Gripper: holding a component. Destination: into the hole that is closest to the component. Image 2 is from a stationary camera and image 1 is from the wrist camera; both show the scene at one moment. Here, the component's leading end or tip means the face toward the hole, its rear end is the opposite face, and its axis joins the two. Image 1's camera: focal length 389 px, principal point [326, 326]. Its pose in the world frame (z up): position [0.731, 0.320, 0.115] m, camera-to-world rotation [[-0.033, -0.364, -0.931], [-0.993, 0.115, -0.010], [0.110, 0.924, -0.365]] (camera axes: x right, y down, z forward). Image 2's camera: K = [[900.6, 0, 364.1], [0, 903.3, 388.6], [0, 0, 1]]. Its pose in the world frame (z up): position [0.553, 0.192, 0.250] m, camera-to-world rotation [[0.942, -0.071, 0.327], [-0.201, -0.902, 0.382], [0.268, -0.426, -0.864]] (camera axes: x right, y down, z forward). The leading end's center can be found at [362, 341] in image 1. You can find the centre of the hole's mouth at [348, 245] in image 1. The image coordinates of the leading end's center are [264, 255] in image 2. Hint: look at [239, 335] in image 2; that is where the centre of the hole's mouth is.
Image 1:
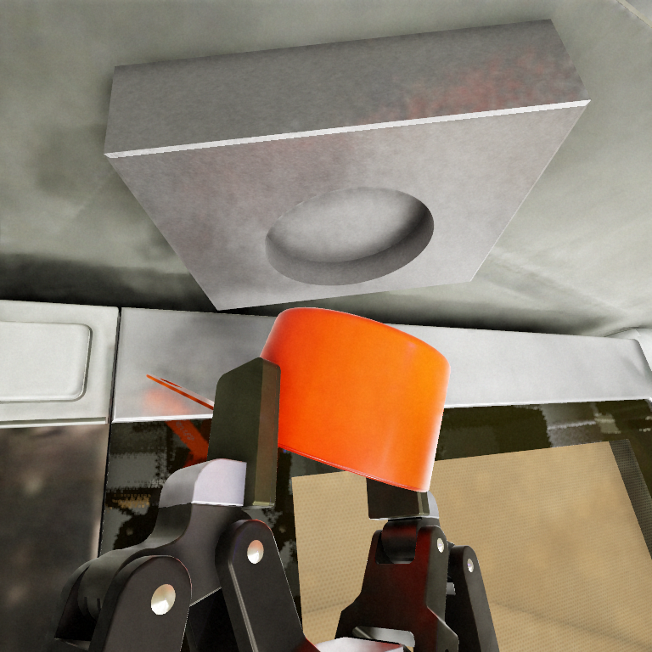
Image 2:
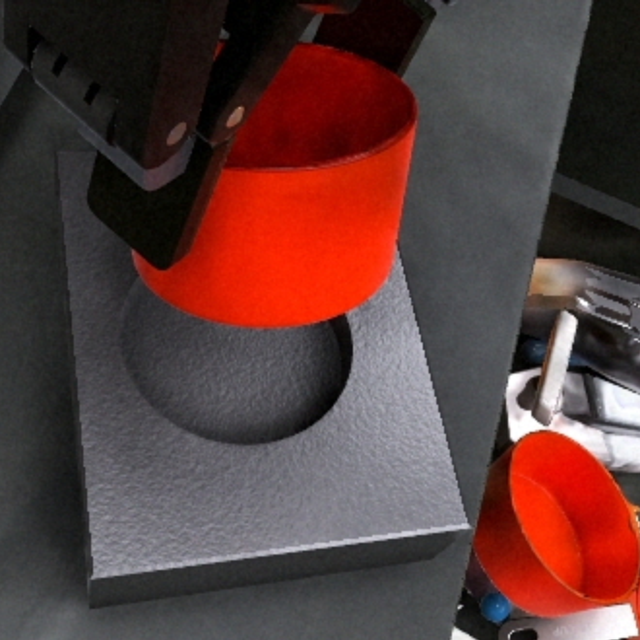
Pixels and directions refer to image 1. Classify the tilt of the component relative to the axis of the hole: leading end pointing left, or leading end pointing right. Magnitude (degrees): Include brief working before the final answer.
Leading end at [362, 341]
30 mm back along its center line: [336, 426]
If it were straight, that would be at [375, 430]
The difference has a component of 39.3 px left
At about 3.1 px/mm, that's 39.3 / 3.1 = 12.7 mm
Its rear end leans asin(12.7 / 30) = 25° that way, so its leading end points right
=> 25 deg right
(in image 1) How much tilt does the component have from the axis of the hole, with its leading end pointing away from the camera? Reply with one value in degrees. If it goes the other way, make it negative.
-3
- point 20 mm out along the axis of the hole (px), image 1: [356, 292]
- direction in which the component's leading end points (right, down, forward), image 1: [0.31, -0.92, 0.24]
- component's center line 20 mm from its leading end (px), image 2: [264, 178]
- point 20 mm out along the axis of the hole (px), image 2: [251, 298]
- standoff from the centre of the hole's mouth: 39.0 mm
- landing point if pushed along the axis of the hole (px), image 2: [240, 334]
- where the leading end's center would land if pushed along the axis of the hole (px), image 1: [347, 245]
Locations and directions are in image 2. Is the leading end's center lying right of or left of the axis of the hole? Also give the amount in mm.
0.0 mm
